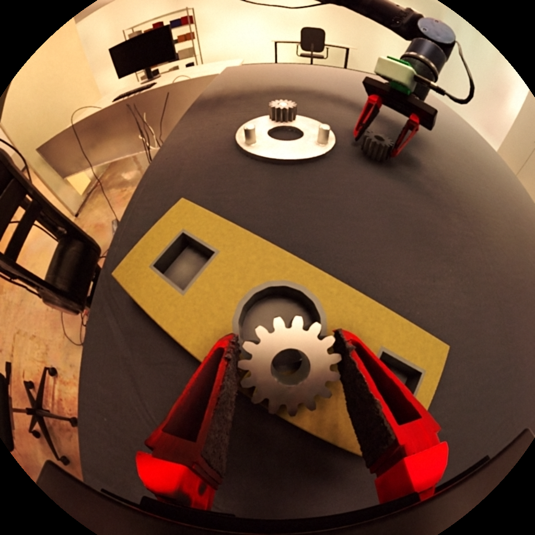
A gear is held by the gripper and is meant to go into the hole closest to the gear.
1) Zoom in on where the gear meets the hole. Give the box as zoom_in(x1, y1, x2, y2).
zoom_in(170, 200, 400, 430)
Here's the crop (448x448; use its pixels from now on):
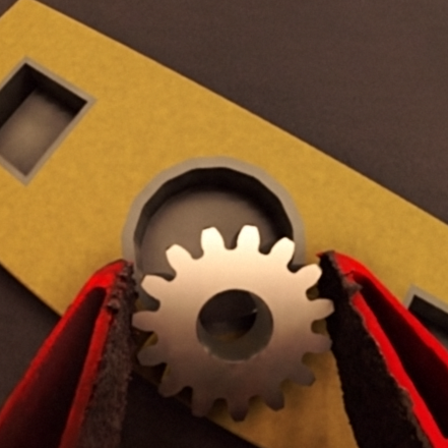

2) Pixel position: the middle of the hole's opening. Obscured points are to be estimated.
[214, 241]

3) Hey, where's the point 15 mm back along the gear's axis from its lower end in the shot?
[231, 319]

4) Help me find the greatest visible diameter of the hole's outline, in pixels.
161

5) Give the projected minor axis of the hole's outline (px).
154

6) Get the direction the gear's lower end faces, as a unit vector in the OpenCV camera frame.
[0.03, 0.31, 0.95]

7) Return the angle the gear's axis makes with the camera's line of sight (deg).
7.4

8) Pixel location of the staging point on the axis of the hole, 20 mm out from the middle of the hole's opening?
[215, 223]

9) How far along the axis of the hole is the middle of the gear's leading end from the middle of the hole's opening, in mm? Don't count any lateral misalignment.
Hard to tell from nearly end-on: about 0 to 11 mm. A side view would help.

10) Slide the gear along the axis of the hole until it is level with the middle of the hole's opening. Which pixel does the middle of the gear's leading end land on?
[227, 313]

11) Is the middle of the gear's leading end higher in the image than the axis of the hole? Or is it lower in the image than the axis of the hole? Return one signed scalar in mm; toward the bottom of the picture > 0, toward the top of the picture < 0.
20

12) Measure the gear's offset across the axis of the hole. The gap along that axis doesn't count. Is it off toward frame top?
No

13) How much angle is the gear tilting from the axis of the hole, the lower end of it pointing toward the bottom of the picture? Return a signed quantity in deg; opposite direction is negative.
-9.5
